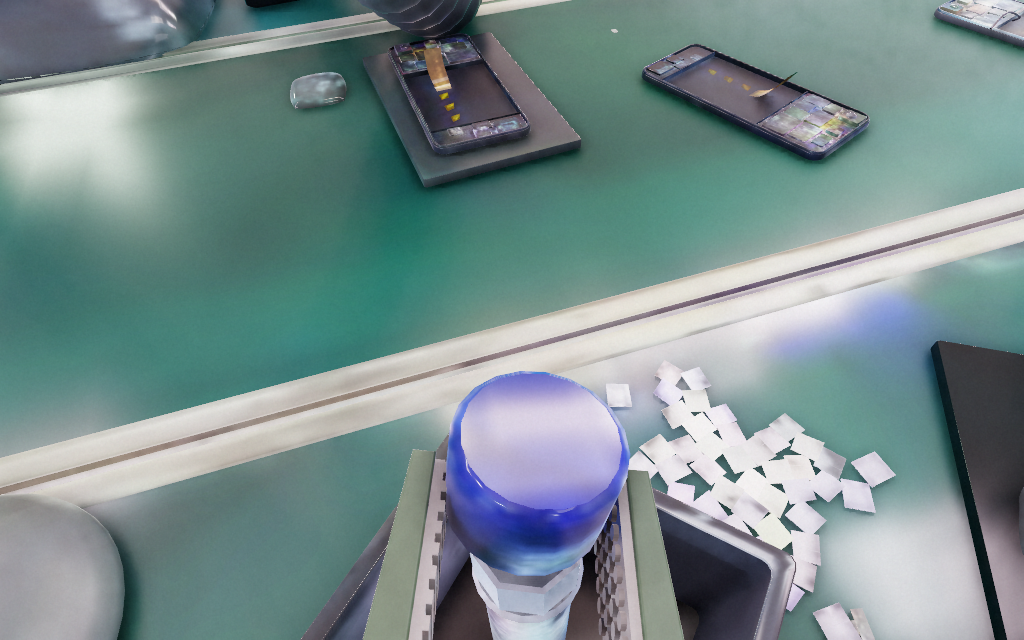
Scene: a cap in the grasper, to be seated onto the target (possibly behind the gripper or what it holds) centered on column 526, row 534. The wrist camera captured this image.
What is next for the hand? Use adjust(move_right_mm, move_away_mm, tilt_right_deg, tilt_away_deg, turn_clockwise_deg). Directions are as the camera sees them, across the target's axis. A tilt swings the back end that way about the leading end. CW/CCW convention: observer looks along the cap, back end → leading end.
adjust(0.2, 1.9, -9, -5, 0)
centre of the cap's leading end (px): (525,495)
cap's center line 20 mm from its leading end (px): (540,440)
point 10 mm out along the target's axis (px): (526,518)
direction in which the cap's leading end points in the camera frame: [-0.13, 0.71, 0.69]
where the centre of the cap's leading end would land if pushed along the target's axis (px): (526,542)
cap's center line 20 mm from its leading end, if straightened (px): (523,448)
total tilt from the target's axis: 10.5°
